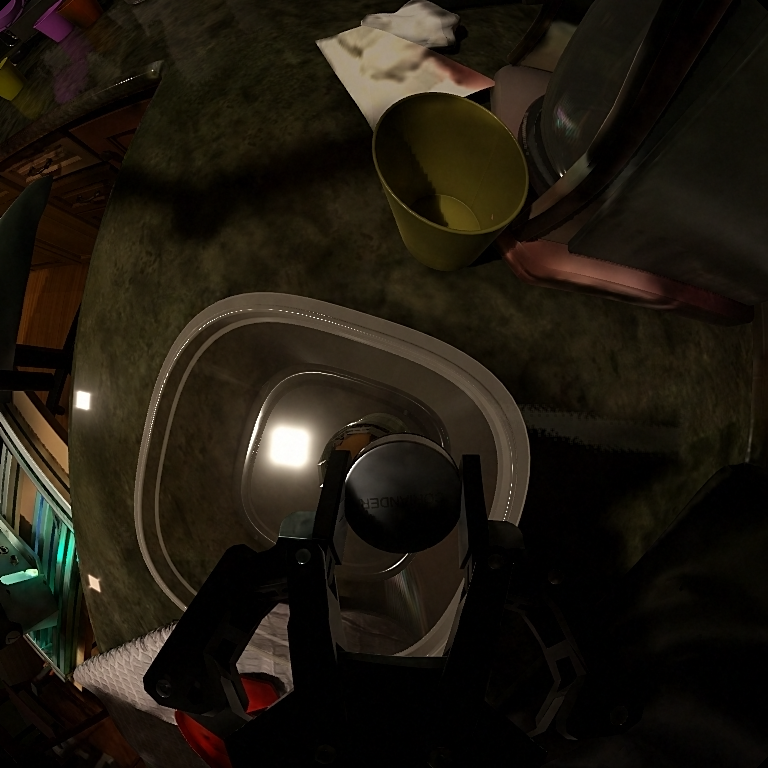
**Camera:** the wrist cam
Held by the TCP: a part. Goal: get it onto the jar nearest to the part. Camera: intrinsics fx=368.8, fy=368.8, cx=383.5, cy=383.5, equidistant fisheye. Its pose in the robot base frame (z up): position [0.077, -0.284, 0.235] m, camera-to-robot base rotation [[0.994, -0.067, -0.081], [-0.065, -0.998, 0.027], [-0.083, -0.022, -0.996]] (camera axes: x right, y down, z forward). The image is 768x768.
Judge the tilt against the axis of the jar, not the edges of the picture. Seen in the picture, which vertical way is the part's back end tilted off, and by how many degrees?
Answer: Down, 3°
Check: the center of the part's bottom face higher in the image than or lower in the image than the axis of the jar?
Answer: lower
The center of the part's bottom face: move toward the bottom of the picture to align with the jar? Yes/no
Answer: no
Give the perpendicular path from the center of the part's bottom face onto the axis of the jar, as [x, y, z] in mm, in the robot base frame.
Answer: [-17.1, 4.8, 0.0]
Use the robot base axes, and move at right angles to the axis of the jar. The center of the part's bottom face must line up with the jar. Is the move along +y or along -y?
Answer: +y
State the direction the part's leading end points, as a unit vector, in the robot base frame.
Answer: [0.01, 0.05, -1.00]
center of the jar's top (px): (361, 473)
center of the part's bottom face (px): (403, 488)
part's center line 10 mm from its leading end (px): (402, 496)
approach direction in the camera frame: [0.08, 0.02, 1.00]
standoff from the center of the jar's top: 8 mm
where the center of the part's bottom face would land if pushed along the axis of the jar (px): (403, 483)
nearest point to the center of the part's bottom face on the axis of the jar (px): (358, 478)
